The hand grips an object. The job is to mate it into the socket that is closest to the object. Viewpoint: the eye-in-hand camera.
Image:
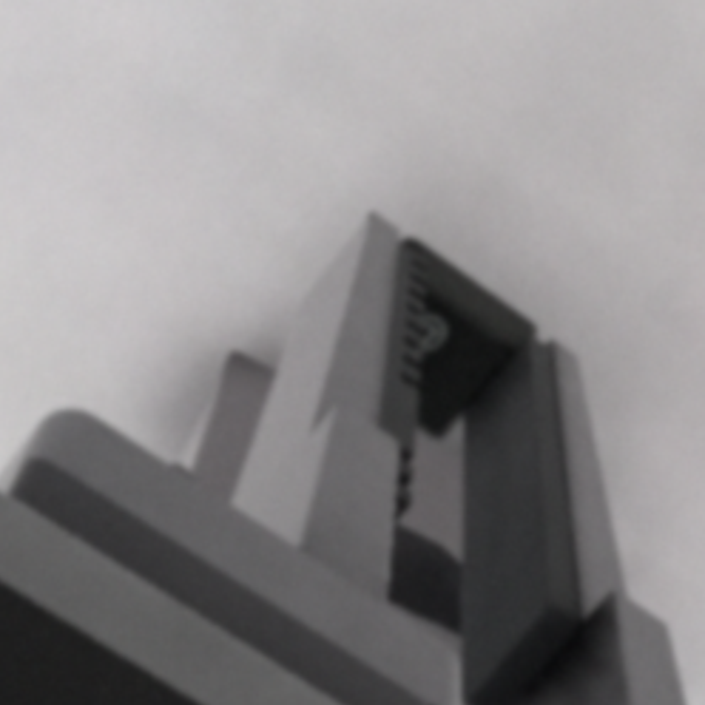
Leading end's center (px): (372, 404)
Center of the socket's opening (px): (413, 570)
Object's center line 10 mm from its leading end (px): (427, 341)
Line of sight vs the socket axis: 61 deg
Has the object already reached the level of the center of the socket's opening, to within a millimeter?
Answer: No
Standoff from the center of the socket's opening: 18.7 mm
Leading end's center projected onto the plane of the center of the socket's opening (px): (294, 535)
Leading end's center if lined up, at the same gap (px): (491, 444)
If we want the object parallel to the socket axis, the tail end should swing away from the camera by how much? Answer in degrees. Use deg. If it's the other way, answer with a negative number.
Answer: 2
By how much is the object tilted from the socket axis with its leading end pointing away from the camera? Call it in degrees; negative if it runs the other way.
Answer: 2
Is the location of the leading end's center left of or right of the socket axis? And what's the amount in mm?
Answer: Left, 13.7 mm
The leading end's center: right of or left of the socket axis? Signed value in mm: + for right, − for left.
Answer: -13.7
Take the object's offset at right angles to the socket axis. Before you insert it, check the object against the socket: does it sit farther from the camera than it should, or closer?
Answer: Closer
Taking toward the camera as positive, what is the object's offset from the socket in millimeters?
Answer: 7.3 mm
